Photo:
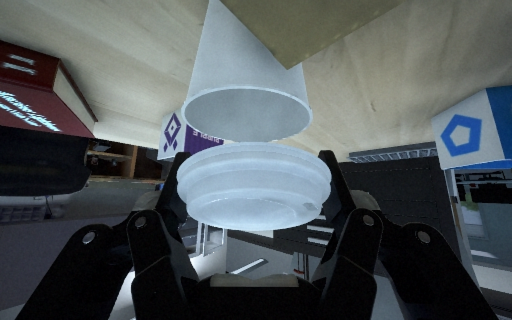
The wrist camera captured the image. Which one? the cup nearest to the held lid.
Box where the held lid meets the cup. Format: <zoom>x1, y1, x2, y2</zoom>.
<zoom>120, 50, 370, 300</zoom>
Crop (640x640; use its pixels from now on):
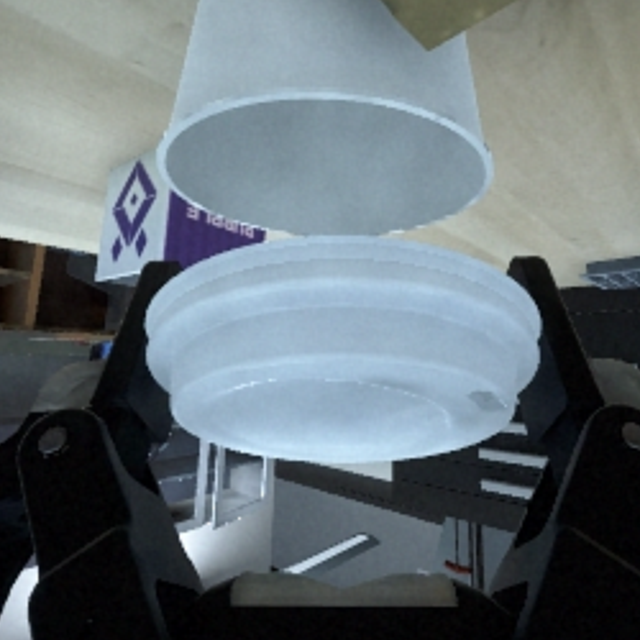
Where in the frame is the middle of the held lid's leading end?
[343, 357]
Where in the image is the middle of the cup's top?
[328, 191]
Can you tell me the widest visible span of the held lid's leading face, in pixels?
394 px
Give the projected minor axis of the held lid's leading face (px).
180 px
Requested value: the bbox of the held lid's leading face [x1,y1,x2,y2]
[146, 234, 540, 414]
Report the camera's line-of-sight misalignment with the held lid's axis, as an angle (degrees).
65°
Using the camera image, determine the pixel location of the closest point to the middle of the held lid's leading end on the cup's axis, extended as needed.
[323, 356]
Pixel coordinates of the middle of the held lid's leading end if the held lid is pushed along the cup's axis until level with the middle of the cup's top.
[346, 191]
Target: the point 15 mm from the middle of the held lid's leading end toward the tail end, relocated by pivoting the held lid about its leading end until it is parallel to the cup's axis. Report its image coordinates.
[342, 426]
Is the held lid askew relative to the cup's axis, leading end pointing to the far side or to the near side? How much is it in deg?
Far side, 24°
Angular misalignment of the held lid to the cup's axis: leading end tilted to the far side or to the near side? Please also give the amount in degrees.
Far side, 24°
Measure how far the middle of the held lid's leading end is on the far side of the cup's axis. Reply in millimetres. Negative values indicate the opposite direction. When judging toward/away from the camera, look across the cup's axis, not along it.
0
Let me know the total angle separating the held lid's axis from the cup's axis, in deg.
24°
